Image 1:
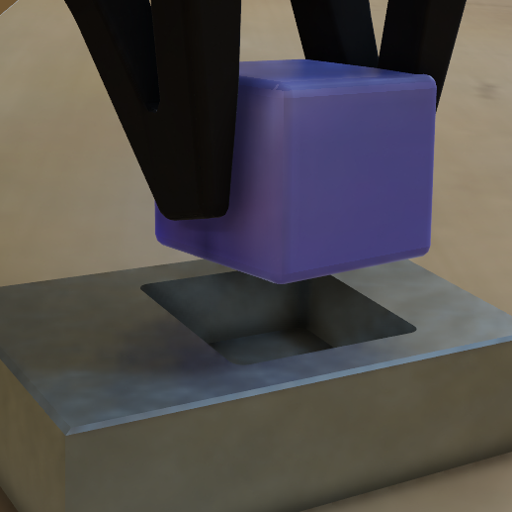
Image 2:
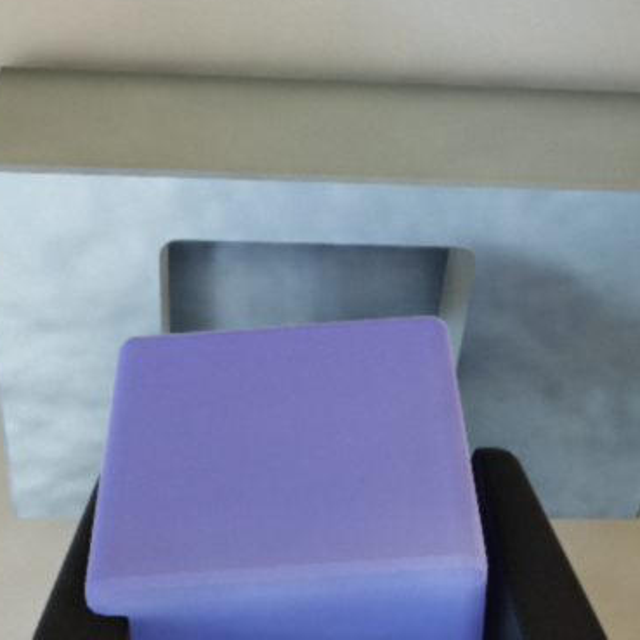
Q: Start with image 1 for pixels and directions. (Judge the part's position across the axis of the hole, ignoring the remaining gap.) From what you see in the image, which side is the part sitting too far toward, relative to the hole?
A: The right
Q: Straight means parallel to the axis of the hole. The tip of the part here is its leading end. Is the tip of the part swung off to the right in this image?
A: Yes.
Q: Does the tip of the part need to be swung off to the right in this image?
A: No.
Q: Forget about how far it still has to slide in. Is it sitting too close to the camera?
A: No
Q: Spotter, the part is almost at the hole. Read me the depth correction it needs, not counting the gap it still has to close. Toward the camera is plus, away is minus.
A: +1 mm
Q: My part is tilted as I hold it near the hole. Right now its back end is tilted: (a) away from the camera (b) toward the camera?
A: a
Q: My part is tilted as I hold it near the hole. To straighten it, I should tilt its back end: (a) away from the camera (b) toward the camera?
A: b
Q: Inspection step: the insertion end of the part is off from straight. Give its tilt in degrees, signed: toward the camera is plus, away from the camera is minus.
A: 5°
